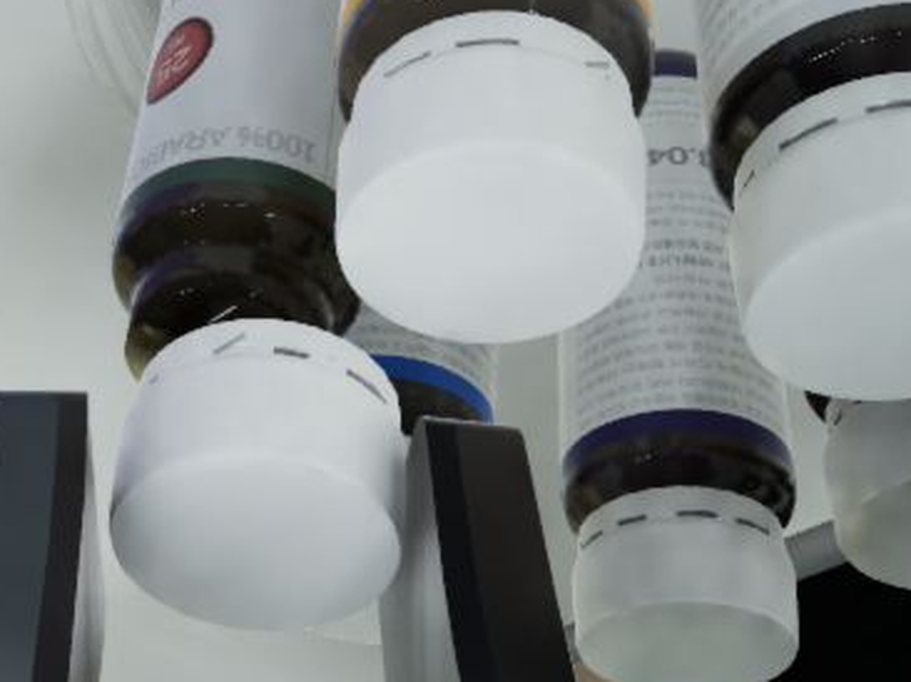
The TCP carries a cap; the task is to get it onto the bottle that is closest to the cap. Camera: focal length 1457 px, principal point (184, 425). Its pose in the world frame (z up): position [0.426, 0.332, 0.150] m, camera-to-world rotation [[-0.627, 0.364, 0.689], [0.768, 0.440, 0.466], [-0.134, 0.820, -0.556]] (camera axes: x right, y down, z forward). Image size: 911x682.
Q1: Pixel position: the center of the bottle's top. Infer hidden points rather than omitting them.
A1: (224, 363)

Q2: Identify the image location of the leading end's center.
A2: (266, 413)

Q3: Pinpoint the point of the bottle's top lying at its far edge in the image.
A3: (218, 421)

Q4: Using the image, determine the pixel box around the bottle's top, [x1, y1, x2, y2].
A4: [123, 298, 327, 421]

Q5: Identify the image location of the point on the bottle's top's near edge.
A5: (232, 299)

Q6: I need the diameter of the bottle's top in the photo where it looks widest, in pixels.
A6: 204 px

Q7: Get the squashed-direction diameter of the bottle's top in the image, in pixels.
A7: 121 px

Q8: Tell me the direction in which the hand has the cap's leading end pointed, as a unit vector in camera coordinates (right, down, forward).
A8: [0.11, -0.74, 0.66]

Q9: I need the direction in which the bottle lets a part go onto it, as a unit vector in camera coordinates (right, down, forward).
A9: [0.13, -0.82, 0.56]

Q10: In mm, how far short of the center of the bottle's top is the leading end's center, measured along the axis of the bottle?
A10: 13 mm

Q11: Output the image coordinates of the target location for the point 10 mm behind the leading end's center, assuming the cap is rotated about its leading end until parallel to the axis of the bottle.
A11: (253, 522)

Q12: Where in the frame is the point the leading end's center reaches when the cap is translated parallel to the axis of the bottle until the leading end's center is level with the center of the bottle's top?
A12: (282, 289)

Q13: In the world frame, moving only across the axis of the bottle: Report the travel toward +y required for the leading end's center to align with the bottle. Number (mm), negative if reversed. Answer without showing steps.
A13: +4

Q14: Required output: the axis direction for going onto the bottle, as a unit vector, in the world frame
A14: [0.00, 0.00, -1.00]

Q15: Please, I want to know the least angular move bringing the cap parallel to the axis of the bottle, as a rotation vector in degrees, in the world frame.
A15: [-4, 7, 0]

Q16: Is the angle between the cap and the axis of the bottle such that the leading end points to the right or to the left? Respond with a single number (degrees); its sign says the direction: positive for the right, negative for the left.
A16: -1.1

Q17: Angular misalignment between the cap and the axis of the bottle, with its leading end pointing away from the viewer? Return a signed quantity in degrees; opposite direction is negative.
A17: +7.7

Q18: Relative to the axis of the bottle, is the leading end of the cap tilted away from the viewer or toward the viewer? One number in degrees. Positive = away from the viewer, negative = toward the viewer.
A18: +7.7

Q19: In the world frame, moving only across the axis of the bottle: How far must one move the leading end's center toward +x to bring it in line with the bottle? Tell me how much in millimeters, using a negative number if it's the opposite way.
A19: +12

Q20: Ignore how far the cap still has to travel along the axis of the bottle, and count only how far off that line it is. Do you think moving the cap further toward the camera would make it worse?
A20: Yes

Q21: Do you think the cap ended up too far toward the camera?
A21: Yes

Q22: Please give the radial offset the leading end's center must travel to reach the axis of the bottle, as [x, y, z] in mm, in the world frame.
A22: [11.5, 3.6, 0.0]
